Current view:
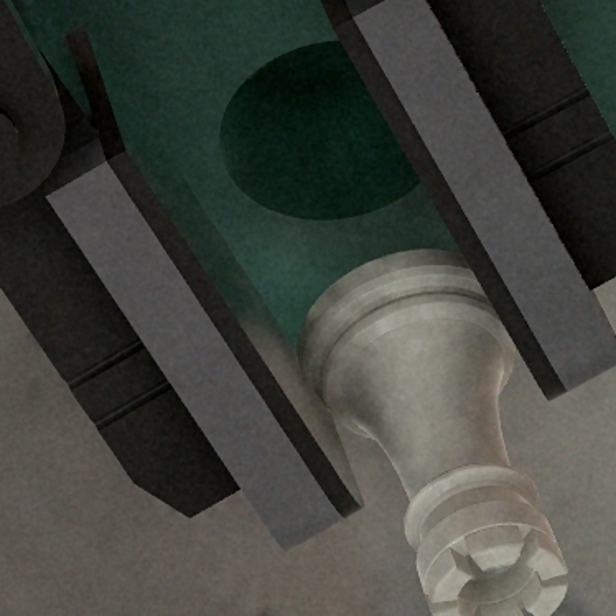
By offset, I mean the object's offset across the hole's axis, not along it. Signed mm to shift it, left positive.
2.3 mm
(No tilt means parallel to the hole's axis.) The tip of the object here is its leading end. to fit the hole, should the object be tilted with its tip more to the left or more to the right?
right
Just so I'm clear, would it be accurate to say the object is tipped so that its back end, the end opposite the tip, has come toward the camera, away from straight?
No
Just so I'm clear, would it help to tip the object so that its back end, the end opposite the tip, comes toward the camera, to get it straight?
Yes
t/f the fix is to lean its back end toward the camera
true
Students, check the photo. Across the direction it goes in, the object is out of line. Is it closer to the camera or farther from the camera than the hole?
Farther
